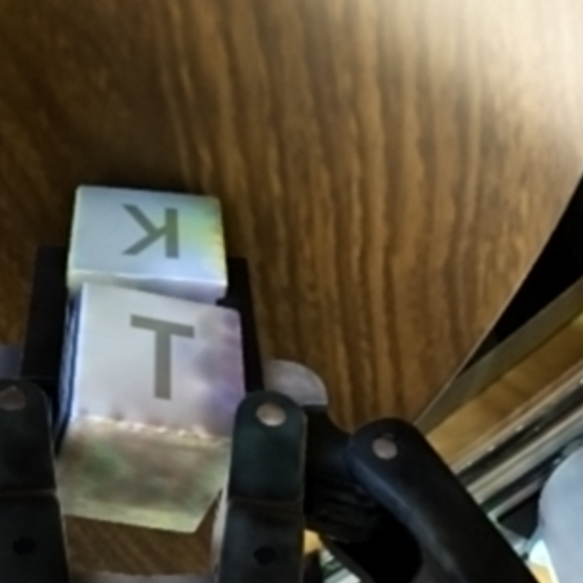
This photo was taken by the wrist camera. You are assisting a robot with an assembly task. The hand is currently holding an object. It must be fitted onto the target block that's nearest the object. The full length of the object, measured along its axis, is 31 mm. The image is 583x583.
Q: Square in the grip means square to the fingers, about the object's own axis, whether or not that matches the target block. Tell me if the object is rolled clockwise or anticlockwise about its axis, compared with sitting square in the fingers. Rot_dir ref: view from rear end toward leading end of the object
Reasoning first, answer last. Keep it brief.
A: Across its leading end, its midline runs from (65, 330) to (214, 360)
Square in the fingers, that would run from (63, 340) to (218, 350)
So it's rolled about 11° clockwise
Answer: clockwise
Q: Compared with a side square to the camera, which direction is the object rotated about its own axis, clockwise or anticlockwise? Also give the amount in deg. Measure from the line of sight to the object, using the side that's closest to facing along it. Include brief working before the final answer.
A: Across its leading end, its midline runs from (65, 330) to (214, 360)
Square to the camera, that would run from (63, 343) to (218, 347)
So it's rolled about 14° clockwise
Answer: 14° clockwise
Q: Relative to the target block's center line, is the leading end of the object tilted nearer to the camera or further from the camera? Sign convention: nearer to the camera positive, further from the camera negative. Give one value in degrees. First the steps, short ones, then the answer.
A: If it were straight, the object would be seen about 44° from end-on
It's seen about 48° from end-on
Its rear end leans 48 - 44 = 4° further from the camera, so its leading end points nearer to the camera
Answer: 4
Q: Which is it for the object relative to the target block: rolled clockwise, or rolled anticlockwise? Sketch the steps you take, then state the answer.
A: Across its leading end, its midline runs from (65, 330) to (214, 360)
Matched to the target block, that would run from (63, 340) to (218, 350)
So it's rolled about 11° clockwise
Answer: clockwise
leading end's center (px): (141, 345)
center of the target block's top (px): (141, 335)
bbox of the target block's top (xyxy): [62, 271, 228, 392]
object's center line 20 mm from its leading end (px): (139, 430)
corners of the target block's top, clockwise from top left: (66, 271), (228, 283), (207, 392), (62, 382)
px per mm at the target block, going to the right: 5.2
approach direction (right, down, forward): [-0.02, -0.67, 0.75]
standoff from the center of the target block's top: 3.0 mm
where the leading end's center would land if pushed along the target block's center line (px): (141, 334)
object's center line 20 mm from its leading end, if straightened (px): (139, 425)
